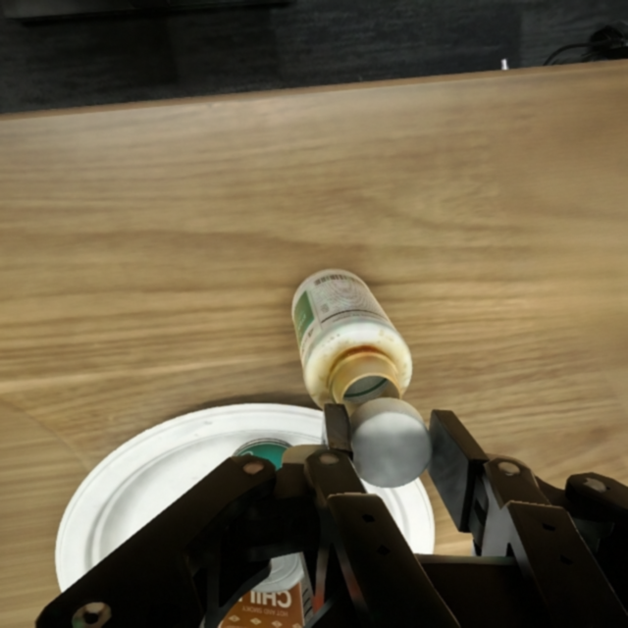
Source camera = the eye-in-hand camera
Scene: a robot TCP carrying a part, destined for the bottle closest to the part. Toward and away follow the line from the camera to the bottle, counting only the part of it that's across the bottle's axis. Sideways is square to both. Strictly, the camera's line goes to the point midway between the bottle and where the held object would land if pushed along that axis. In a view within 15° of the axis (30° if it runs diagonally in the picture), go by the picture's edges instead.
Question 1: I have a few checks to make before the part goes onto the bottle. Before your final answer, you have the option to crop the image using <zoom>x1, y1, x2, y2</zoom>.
<zoom>280, 330, 440, 490</zoom>
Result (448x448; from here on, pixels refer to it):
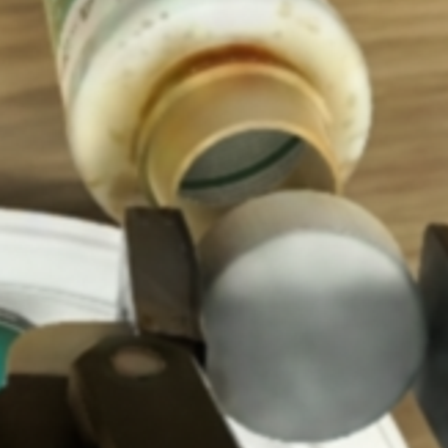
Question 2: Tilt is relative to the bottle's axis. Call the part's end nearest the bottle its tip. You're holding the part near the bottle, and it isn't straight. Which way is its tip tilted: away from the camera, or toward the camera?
away
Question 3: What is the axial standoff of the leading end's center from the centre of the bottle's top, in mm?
7.5 mm
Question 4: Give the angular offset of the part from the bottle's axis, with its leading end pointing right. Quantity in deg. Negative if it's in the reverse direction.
0
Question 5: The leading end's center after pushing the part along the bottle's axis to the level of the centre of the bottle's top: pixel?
(278,261)
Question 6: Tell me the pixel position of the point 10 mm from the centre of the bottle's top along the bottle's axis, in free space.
(274,246)
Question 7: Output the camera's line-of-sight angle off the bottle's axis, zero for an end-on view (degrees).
34°
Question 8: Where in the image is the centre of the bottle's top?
(256,201)
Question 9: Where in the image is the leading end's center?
(293,296)
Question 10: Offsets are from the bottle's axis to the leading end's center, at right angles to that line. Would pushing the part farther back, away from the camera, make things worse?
Yes
